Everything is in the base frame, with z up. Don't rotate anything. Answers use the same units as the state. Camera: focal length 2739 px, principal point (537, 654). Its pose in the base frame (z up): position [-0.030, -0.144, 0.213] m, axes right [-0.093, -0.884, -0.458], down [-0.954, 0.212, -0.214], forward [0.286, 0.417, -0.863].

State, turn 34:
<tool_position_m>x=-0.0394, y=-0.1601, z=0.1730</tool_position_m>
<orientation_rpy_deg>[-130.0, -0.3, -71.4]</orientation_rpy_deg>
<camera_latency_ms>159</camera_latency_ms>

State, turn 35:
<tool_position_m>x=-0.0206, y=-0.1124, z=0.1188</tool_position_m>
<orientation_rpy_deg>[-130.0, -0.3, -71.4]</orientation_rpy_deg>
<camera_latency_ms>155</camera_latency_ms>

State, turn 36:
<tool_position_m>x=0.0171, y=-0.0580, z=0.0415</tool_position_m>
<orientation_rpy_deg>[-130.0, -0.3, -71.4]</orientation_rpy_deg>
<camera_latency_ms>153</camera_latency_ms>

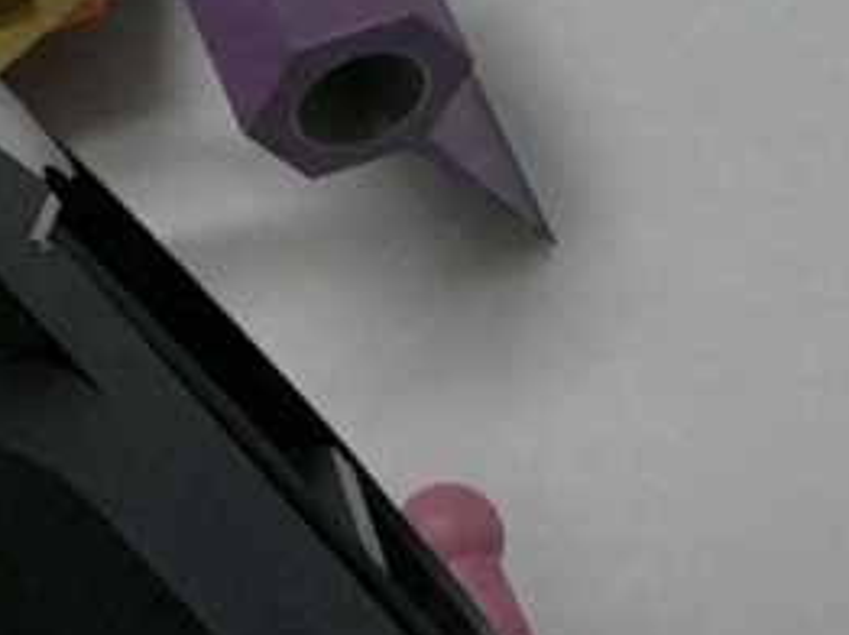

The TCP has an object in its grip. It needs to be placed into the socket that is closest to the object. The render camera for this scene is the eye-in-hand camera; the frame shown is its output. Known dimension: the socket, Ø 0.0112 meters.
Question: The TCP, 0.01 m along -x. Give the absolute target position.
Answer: x=0.0071, y=-0.0580, z=0.0415
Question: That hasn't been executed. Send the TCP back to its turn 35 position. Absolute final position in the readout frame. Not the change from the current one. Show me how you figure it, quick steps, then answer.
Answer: Now at x=0.0171, y=-0.0580, z=0.0415
Move by x=-0.0377, y=-0.0544, z=0.0773
x: 0.0171 - 0.0377 = -0.0206
y: -0.0580 - 0.0544 = -0.1124
z: 0.0415 + 0.0773 = 0.1188
Answer: x=-0.0206, y=-0.1124, z=0.1188
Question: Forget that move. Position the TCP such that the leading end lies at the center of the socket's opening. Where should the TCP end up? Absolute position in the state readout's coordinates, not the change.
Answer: x=0.0515, y=-0.0559, z=0.0433
